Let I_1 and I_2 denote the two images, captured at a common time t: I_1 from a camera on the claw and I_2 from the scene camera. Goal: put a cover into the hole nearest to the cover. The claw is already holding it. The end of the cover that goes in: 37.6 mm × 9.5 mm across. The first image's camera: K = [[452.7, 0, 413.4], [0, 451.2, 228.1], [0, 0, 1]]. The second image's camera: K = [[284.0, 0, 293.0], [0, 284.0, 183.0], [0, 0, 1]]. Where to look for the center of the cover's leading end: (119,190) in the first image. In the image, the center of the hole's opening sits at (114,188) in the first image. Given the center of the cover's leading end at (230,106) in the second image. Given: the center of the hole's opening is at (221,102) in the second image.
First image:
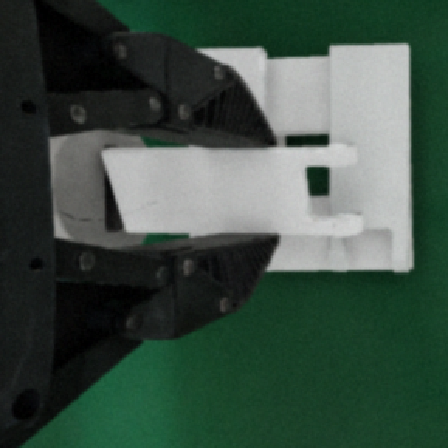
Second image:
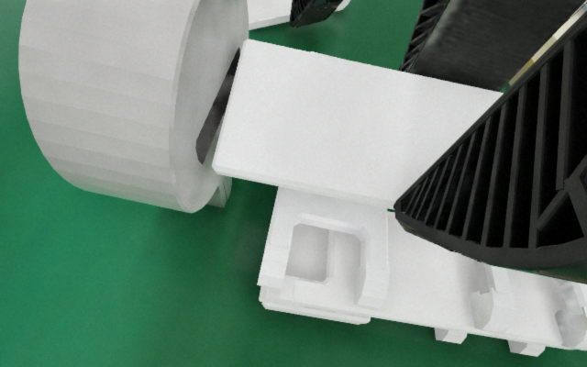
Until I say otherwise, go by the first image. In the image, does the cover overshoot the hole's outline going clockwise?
No.
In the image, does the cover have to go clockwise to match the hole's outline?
Yes.
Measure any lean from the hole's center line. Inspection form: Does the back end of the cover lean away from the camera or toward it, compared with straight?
The back end leans 1.9° toward the camera.
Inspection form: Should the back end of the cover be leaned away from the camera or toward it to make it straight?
The back end should be leaned 1.9° away from the camera.
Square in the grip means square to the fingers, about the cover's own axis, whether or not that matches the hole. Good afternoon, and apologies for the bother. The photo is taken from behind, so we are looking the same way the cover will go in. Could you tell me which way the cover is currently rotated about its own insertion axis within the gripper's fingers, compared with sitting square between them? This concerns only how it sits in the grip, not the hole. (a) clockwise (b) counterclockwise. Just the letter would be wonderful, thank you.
b
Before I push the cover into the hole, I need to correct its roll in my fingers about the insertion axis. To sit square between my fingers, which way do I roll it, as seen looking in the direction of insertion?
Clockwise
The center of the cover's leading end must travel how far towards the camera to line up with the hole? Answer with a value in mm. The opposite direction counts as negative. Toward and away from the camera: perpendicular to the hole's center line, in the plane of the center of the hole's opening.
-0.2
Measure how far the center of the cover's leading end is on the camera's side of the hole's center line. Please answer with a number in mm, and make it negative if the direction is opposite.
0.2
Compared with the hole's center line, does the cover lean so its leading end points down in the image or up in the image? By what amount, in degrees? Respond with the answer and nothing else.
down, 0.2°
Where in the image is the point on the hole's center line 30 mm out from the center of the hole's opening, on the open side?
(178,189)
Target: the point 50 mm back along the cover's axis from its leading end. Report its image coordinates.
(226,191)
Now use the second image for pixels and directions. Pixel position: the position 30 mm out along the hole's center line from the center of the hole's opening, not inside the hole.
(328,127)
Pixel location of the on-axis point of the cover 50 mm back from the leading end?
(409,143)
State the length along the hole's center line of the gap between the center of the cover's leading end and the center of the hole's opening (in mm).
2.7 mm
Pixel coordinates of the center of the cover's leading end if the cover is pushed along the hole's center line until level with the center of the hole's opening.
(220,104)
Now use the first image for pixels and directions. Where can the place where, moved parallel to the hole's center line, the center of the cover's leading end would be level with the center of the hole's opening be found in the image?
(113,190)
